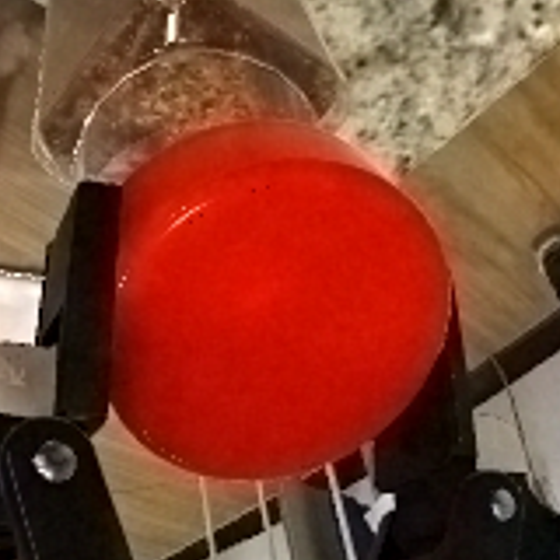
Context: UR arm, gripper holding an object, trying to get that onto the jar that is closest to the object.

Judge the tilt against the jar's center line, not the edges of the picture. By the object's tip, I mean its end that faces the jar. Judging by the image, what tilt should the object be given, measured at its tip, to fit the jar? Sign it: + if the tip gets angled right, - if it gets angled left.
8.7°

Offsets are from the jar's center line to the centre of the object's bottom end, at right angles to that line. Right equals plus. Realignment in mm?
-4.8 mm

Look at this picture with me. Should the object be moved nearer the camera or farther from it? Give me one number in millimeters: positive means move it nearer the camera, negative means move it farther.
-3.6 mm

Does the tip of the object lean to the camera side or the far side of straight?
It leans to the far side, by 18.1°.
